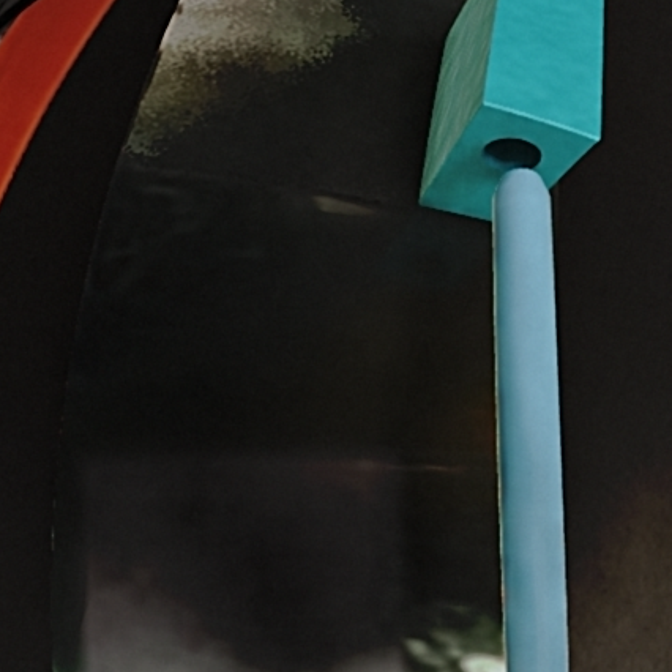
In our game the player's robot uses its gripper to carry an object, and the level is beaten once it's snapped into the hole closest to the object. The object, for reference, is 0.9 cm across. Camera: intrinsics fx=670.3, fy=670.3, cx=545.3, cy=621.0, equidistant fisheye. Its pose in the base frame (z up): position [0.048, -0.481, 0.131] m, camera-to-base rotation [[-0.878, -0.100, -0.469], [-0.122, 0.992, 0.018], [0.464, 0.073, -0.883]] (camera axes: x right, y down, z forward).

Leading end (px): (520, 181)
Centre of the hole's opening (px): (511, 155)
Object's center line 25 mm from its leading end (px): (524, 307)
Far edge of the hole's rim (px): (510, 171)
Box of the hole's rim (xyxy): [481, 138, 541, 171]
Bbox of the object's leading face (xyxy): [496, 167, 544, 195]
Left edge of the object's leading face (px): (496, 181)
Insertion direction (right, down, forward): [0.05, -1.00, -0.06]
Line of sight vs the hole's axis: 54°
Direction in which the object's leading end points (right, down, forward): [-0.04, -1.00, 0.05]
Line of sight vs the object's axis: 50°
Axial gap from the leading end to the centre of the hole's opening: 10 mm
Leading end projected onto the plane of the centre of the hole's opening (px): (524, 137)
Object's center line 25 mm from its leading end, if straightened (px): (510, 315)
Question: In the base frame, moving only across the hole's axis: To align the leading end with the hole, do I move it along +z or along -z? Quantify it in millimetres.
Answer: 6 mm -z
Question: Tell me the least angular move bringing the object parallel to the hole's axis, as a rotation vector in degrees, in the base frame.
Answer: [-8, -1, -2]
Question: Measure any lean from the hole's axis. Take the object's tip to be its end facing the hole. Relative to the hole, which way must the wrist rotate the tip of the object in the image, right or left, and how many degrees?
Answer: Right, 5 degrees
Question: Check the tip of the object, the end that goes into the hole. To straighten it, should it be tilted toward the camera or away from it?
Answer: Toward the camera
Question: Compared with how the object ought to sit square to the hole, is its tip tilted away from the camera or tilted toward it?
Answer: Away from the camera
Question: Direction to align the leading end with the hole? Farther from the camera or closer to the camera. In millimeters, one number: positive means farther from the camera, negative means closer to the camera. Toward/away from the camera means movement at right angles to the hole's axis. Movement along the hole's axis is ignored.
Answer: 6
